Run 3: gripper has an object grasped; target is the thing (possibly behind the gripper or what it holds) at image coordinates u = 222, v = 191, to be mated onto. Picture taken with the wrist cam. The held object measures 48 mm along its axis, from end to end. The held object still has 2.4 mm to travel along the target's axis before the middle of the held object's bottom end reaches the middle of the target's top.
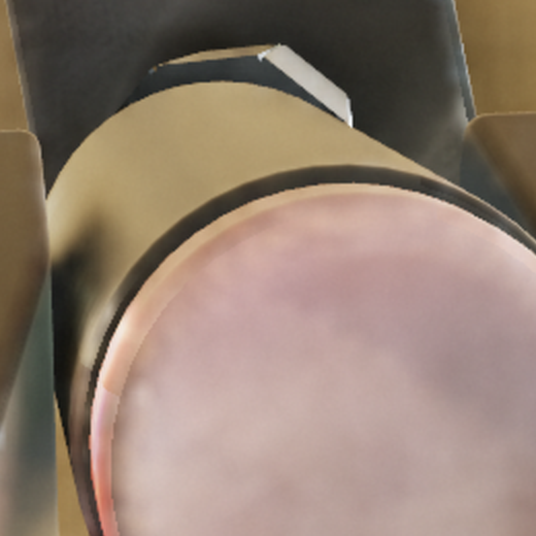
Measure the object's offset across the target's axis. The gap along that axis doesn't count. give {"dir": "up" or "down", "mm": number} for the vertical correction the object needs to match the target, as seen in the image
{"dir": "up", "mm": 3.5}
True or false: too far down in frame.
True
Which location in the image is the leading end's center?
(222, 272)
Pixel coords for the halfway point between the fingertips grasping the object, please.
(213, 250)
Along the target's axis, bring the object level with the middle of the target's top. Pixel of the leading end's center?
(225, 267)
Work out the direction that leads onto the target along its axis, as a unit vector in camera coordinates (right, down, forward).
[0.16, 0.08, 0.98]
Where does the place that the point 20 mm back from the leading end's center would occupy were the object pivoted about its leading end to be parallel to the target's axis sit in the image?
(198, 322)
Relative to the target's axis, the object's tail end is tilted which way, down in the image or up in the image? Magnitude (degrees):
1 degree down
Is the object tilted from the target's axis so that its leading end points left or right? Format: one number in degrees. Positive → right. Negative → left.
-8
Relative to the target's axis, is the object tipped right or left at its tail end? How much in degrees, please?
8 degrees right
